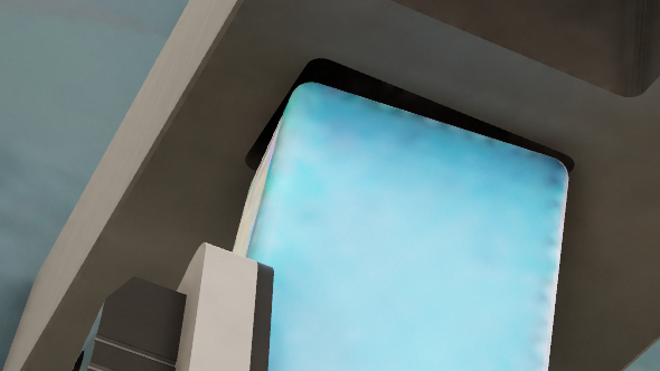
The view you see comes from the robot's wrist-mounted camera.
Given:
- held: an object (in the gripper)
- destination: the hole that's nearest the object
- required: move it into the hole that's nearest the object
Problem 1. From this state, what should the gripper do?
Turn the object 6° clockwise, as seen from its rear end. Then guide it straight in.
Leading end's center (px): [408, 168]
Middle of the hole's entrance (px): [407, 162]
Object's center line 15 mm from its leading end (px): [386, 282]
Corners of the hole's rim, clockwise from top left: [314, 53], [581, 160], [489, 259], [239, 165]
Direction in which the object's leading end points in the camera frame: [0.11, -0.73, 0.68]
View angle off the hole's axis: 53°
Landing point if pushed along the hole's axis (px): [409, 162]
